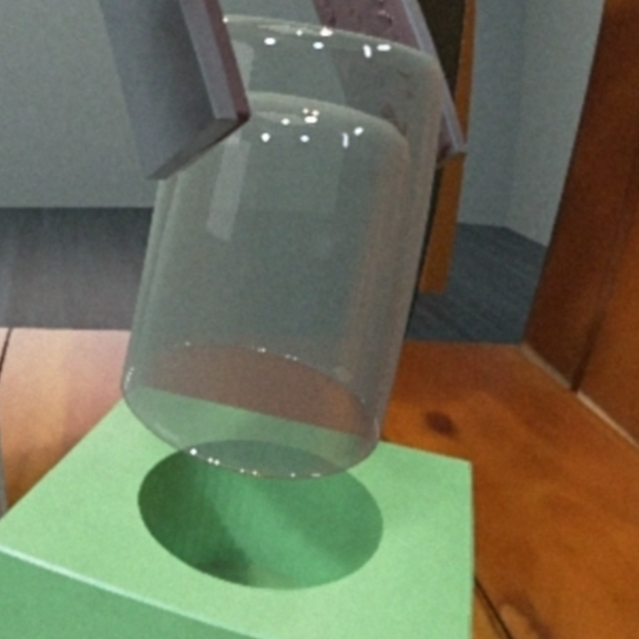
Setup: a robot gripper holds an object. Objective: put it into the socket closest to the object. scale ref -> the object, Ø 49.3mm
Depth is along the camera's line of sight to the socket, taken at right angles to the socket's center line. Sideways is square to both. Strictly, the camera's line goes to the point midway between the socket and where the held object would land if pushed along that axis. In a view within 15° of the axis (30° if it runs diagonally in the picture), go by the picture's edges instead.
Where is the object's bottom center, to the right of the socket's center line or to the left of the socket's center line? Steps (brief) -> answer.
Bottom at [251, 402], socket at [262, 504]
Gap along the axis ≈ 23.2 mm
Pushed straight in, it lands at [235, 505]
Its miss has a component of 26.7 px to the left
Scale that way ≈ 4.89 px/mm
Offset = 26.7 / 4.89 = 5.5 mm
Answer: left
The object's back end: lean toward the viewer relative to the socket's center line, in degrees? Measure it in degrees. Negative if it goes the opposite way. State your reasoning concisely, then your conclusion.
If it were straight, the object would be seen about 63° from end-on
It's seen about 62° from end-on
Its back end leans 63 - 62 = 1° toward the viewer, so its bottom points away from the viewer
Answer: +1
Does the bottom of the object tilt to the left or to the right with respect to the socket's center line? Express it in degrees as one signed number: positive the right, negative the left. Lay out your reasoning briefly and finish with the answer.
Bottom at [251, 402]
50 mm back along its center line: [305, 129]
If it were straight, that would be at [279, 125]
The difference has a component of 26.2 px to the right
At about 6.11 px/mm, that's 26.2 / 6.11 = 4.3 mm
Its back end leans asin(4.3 / 50) = 5° that way, so its bottom points to the left
Answer: -5
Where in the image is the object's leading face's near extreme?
[236, 475]
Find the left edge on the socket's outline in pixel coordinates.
[141, 482]
